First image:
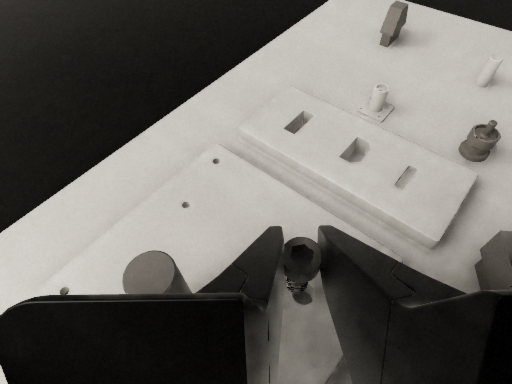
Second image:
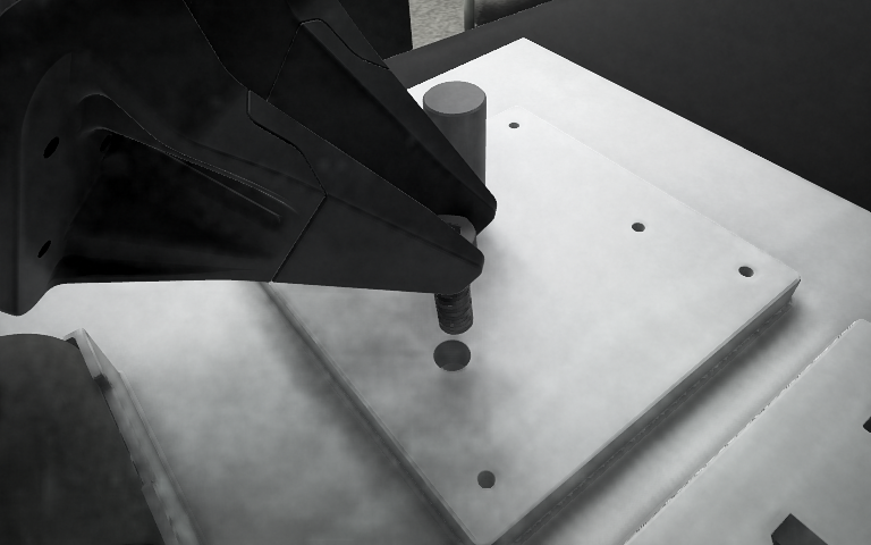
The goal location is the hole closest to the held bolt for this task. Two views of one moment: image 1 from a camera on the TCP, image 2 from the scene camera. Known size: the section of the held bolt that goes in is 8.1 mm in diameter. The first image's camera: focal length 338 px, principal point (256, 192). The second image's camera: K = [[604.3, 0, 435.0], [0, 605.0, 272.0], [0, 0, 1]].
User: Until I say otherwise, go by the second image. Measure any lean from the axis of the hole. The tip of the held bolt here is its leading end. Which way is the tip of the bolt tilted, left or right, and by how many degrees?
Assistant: Right, 3 degrees
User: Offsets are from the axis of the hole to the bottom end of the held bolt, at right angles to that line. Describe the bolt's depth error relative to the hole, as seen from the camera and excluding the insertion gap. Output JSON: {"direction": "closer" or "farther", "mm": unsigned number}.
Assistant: {"direction": "farther", "mm": 3.1}
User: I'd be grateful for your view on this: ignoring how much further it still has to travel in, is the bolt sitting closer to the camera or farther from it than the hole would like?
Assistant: farther
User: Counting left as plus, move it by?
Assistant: 1.4 mm
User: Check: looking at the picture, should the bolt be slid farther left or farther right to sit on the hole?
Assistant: Farther left
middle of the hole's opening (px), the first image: (303, 293)
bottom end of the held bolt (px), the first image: (296, 283)
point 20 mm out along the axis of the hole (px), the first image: (307, 273)
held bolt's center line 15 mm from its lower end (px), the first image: (298, 269)
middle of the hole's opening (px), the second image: (452, 355)
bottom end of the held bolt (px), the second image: (456, 321)
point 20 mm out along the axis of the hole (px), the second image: (449, 302)
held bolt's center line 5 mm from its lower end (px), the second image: (454, 308)
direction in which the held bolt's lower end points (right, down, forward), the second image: [0.11, 0.68, 0.73]
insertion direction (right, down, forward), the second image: [0.05, 0.67, 0.74]
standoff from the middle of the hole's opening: 9.1 mm
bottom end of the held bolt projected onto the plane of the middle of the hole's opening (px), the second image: (457, 344)
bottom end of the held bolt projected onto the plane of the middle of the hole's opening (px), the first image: (295, 291)
